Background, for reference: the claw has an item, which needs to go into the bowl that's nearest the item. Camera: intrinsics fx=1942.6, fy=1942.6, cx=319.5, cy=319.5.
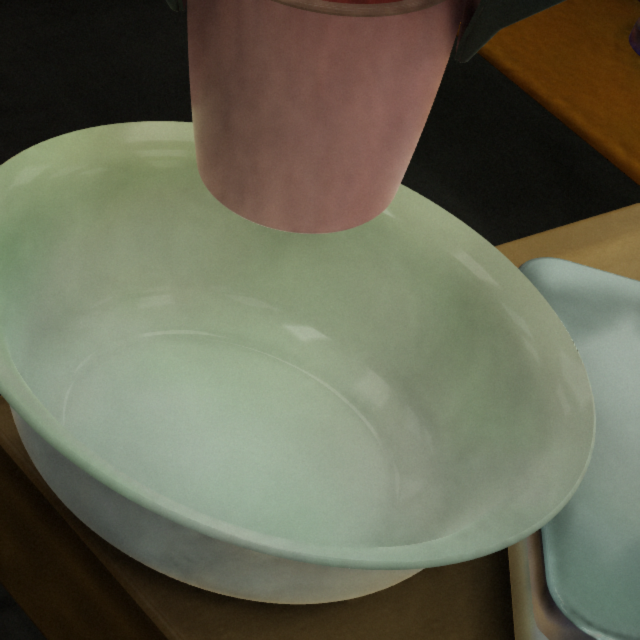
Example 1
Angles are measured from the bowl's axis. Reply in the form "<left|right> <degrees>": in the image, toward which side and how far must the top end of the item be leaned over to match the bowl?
right 9
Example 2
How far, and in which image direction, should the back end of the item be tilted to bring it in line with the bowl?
9° to the right
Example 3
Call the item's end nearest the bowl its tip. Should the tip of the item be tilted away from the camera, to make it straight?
No
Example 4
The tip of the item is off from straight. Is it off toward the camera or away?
away
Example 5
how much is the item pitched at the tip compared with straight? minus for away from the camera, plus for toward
-6°
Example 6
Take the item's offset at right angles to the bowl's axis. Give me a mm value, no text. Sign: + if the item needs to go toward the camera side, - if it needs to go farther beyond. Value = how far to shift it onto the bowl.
17
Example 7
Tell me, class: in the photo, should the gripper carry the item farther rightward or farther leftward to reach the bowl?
It should carry it farther rightward.
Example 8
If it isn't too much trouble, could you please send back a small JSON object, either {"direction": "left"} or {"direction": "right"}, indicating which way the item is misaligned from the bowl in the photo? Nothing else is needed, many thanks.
{"direction": "left"}
